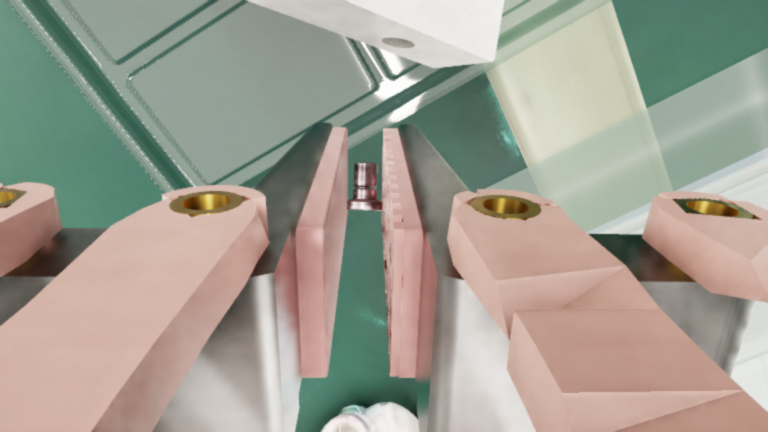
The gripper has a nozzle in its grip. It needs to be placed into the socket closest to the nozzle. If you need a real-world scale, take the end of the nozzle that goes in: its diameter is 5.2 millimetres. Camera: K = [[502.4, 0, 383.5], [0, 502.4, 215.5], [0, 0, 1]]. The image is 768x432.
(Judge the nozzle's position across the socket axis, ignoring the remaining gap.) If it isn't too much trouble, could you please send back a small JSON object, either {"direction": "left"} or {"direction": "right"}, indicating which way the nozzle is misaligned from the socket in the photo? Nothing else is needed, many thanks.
{"direction": "left"}

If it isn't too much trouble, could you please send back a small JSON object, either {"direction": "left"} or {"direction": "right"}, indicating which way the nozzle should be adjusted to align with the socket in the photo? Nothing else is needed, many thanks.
{"direction": "right"}

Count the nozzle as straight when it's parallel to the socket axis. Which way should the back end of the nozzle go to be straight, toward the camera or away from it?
Away from the camera, by 4°.

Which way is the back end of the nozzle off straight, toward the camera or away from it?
Toward the camera, by 4°.

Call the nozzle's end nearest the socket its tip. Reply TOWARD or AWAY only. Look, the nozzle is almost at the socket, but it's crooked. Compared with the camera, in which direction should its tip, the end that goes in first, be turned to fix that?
TOWARD

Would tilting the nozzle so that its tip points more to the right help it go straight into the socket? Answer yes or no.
yes

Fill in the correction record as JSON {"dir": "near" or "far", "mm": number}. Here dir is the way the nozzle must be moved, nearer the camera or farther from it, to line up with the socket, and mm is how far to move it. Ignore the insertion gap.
{"dir": "near", "mm": 3.4}
